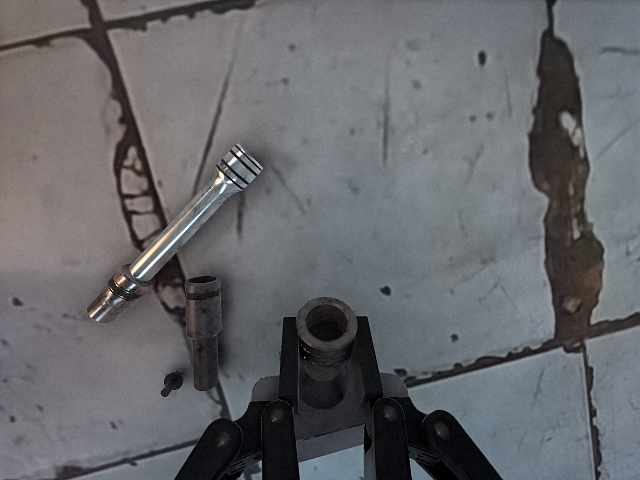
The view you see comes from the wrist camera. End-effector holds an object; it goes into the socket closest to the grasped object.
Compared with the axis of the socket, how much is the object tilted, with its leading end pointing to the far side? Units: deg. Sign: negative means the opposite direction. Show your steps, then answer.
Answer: Leading end at [322, 361]
30 mm back along its center line: [325, 334]
If it were straight, that would be at [326, 331]
The difference has a component of 2.7 px to the near side
At about 1.63 px/mm, that's 2.7 / 1.63 = 1.7 mm
Its tail end leans asin(1.7 / 30) = 3° that way, so its leading end points to the far side
Answer: 3
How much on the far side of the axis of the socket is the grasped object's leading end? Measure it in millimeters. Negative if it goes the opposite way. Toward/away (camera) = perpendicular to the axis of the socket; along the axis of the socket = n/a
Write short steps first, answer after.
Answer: Leading end at [322, 361], socket at [321, 379]
Gap along the axis ≈ 6.0 mm
Pushed straight in, it lands at [322, 367]
Its miss has a component of 12.0 px to the far side
Scale that way ≈ 1.65 px/mm
Offset = 12.0 / 1.65 = 7.3 mm
Answer: 7.3
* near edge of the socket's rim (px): [318, 408]
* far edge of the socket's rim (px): [324, 354]
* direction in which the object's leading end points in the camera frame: [-0.04, 0.79, 0.62]
